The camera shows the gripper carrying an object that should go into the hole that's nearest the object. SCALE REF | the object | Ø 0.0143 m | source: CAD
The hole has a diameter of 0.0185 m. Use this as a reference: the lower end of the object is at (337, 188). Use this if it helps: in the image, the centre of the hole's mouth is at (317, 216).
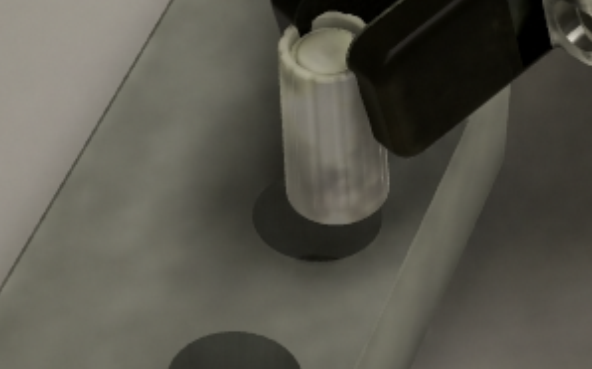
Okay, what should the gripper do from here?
Swing the object's top 4 degrees to the right and 4 degrees away from the viewer, pivoting on its leading end. Shift the object 0.3 cm to the left and 0.7 cm away from the viewer. Then push it straight in.
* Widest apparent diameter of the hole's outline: 130 px
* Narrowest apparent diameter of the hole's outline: 89 px
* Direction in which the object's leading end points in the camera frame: [0.07, 0.70, 0.71]
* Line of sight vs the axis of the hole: 46 degrees
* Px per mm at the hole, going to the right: 7.0
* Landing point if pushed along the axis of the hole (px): (335, 251)
